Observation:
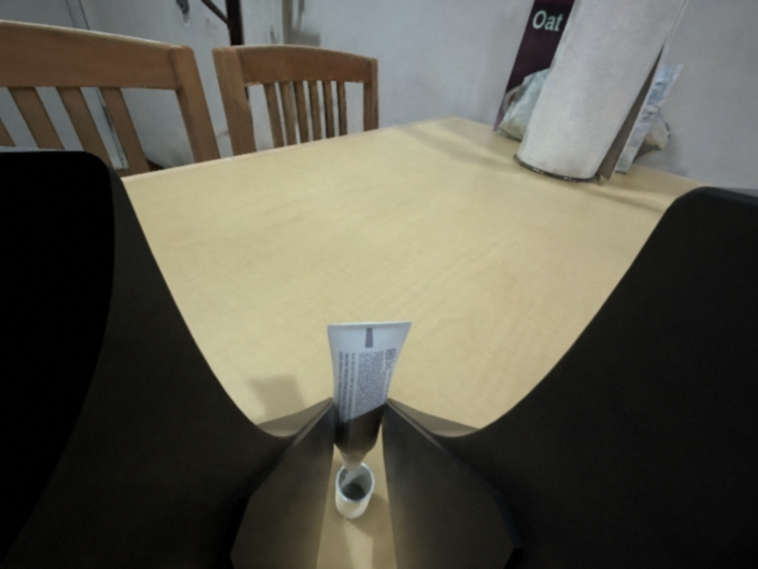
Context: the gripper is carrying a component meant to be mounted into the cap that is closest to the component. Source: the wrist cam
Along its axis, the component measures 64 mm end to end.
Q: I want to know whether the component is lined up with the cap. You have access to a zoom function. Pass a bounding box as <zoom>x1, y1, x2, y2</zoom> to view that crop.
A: <zoom>250, 370, 380, 500</zoom>
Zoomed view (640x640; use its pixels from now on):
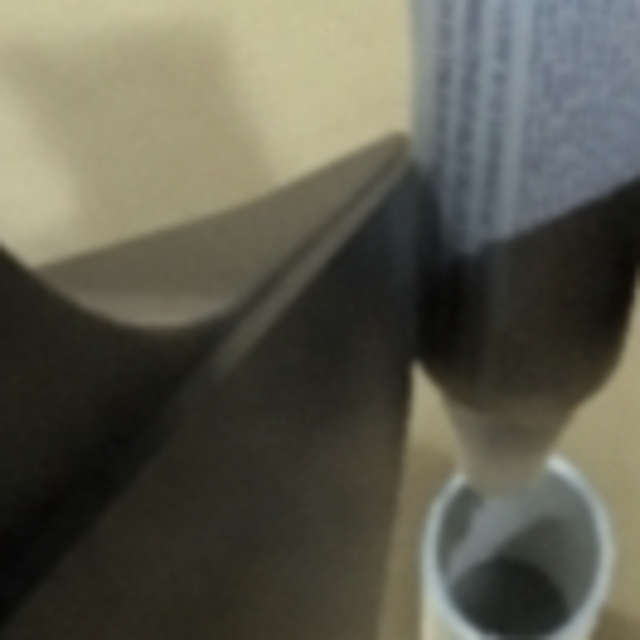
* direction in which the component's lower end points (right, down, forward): [-0.12, 0.88, 0.46]
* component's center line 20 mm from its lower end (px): (525, 281)

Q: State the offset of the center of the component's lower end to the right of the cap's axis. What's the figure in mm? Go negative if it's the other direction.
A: -2.6

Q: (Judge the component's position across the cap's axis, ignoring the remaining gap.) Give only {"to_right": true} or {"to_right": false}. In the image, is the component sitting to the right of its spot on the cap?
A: {"to_right": false}
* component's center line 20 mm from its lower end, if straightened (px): (525, 329)
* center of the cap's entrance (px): (519, 548)

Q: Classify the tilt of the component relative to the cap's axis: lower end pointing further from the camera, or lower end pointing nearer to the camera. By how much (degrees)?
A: nearer, 10°

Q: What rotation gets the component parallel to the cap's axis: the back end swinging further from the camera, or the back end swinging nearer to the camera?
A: nearer
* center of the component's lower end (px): (502, 461)
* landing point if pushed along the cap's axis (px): (492, 512)

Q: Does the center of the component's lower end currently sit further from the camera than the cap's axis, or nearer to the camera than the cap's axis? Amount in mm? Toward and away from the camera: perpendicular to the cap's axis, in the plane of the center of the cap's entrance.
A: further, 2.1 mm

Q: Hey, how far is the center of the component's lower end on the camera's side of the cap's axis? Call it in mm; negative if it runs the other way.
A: -2.1
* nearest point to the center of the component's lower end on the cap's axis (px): (529, 497)
